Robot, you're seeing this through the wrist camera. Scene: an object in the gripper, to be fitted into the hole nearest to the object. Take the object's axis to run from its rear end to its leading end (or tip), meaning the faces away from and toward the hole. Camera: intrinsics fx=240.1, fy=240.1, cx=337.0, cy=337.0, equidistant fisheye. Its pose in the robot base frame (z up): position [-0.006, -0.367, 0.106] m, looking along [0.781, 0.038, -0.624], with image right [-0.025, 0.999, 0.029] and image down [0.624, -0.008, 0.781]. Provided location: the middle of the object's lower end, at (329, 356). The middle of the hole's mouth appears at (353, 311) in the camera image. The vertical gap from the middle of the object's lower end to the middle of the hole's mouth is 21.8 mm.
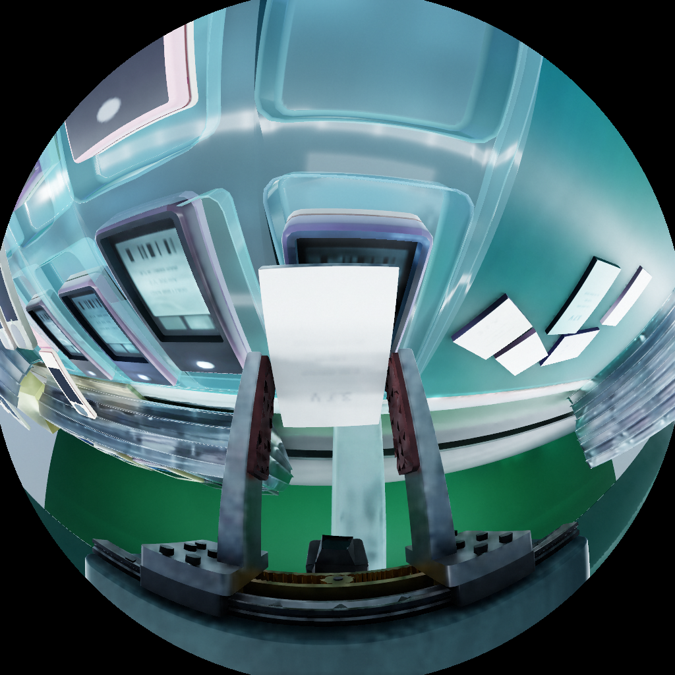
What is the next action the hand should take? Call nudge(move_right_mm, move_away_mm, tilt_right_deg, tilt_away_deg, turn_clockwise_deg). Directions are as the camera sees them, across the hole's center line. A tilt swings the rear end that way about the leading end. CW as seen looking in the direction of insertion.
nudge(10.2, 0.0, -3, 23, 0)
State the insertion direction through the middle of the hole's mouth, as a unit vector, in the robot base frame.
[0.00, 0.00, -1.00]
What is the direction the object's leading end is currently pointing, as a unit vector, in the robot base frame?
[0.39, -0.02, -0.92]
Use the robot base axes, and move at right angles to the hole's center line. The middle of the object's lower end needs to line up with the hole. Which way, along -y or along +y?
+y
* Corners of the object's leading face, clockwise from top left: (261, 265), (395, 264), (377, 416), (284, 419)
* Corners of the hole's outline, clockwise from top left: (293, 237), (424, 241), (388, 357), (307, 358)
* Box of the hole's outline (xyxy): [293, 237, 424, 358]
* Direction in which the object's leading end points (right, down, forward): [-0.05, -0.48, 0.88]
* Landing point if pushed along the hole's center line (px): (329, 313)
